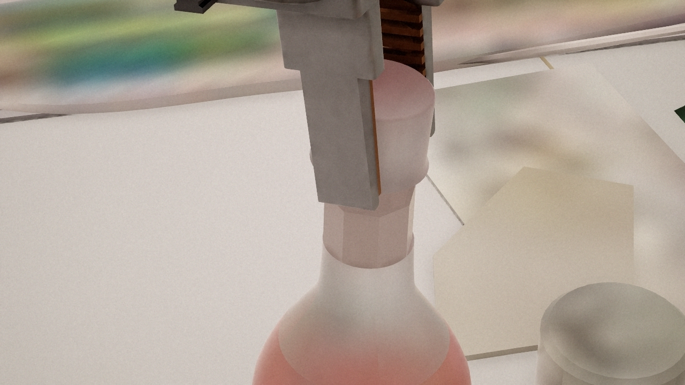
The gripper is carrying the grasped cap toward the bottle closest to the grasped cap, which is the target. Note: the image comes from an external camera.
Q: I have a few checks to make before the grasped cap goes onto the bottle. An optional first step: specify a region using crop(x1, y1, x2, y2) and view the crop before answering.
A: crop(260, 50, 460, 250)
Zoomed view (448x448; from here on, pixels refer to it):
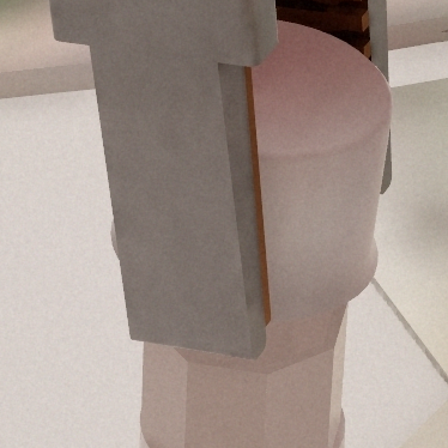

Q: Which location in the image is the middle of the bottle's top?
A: (247, 308)

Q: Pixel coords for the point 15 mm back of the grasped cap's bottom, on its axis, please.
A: (258, 136)

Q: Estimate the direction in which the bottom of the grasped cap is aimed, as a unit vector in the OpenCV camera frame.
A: [-0.10, 0.81, 0.58]

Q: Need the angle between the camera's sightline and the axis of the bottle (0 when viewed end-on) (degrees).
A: 52°

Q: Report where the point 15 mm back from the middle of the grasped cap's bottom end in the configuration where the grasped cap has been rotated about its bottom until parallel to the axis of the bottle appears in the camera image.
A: (249, 139)

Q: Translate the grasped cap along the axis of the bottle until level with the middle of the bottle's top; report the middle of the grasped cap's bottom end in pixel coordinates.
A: (242, 297)

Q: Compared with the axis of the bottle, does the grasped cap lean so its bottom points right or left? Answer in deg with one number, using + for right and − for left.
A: -4

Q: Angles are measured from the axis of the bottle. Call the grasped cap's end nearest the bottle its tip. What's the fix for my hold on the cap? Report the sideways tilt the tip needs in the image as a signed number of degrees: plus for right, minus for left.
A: 4°

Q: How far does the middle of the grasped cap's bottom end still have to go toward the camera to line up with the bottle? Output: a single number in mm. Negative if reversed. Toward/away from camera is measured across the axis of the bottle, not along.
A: 2.2

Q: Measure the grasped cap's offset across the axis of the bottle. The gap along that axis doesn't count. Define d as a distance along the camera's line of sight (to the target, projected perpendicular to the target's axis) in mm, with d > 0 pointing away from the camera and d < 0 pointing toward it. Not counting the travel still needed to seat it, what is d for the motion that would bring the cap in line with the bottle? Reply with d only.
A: -2.2

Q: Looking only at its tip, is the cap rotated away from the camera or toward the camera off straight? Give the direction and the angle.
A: Toward the camera, 3°
